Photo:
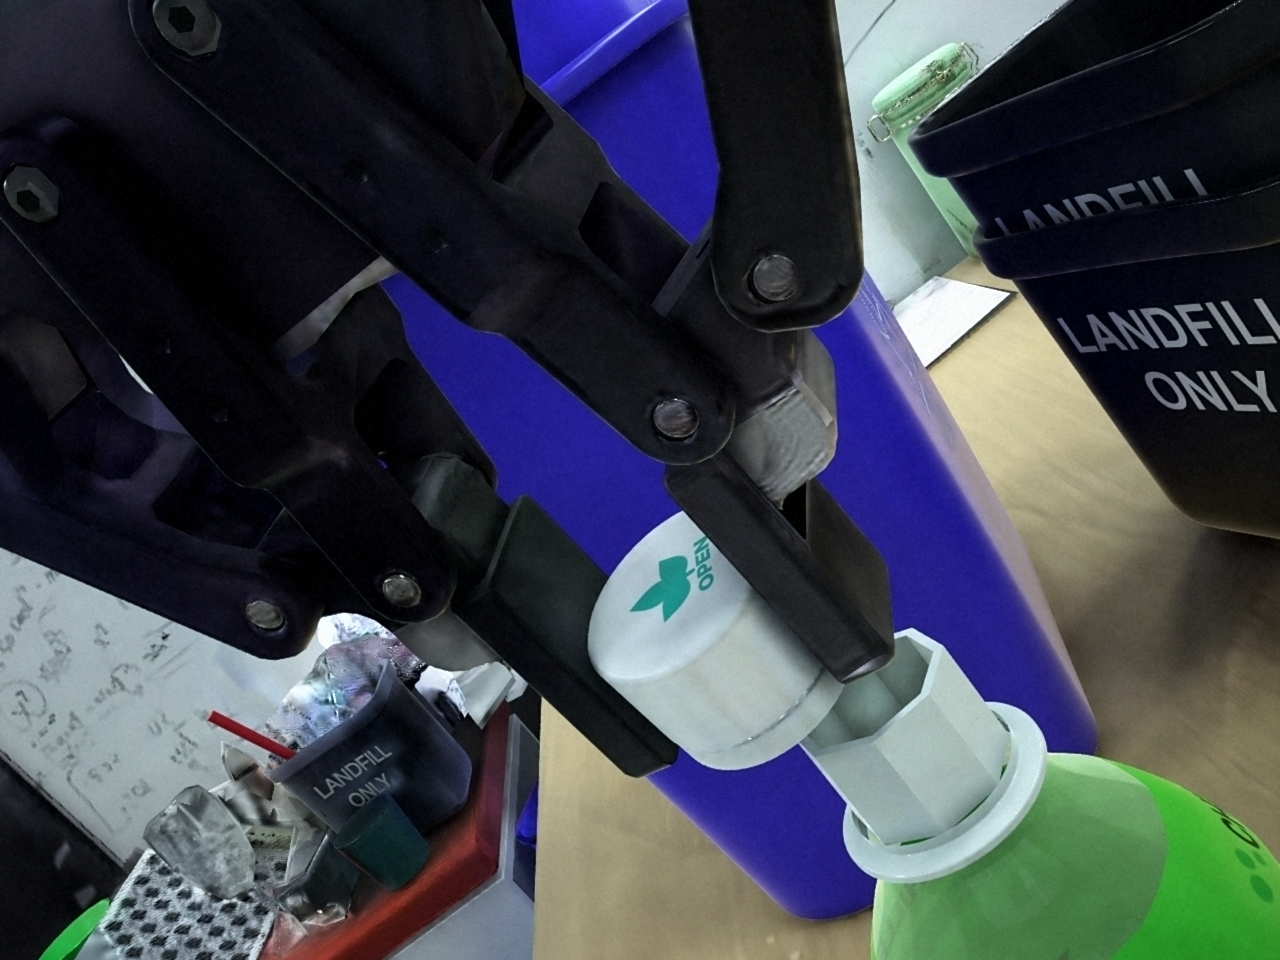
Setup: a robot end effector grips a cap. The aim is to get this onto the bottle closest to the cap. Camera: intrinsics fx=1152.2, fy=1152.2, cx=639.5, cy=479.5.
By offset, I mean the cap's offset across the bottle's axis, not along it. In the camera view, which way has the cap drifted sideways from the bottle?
To the left

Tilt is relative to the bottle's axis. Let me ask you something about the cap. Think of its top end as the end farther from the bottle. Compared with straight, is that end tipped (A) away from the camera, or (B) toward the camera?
B
